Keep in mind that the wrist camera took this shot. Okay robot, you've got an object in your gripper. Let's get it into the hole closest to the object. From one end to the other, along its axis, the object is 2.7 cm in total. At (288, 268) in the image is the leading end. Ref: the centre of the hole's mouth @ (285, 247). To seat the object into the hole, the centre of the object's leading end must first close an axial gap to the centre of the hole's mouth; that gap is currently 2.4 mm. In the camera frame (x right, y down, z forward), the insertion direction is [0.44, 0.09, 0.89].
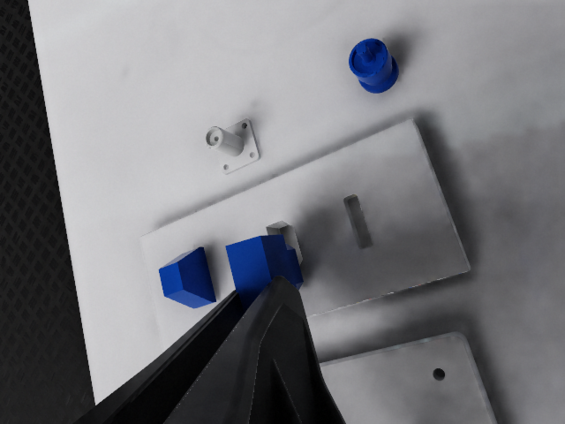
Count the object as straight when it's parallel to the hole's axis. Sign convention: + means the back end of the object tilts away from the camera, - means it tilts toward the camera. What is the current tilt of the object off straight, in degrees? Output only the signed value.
-2.7

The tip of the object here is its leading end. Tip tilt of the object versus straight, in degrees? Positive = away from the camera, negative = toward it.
+2.7°

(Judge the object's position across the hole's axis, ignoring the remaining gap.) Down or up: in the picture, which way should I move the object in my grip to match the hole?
up

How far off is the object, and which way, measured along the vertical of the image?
7.0 mm toward the bottom

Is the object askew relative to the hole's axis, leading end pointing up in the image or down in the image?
Up

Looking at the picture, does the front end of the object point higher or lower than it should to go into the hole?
higher

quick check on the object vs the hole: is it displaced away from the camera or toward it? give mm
toward the camera, 2.3 mm

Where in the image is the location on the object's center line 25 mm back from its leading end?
(254, 276)

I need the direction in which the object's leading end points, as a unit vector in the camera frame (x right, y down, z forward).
[0.40, 0.02, 0.92]

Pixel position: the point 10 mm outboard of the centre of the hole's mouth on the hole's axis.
(271, 246)

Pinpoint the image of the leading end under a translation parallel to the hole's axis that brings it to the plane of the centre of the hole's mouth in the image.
(291, 268)

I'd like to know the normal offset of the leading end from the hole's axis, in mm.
7.4 mm
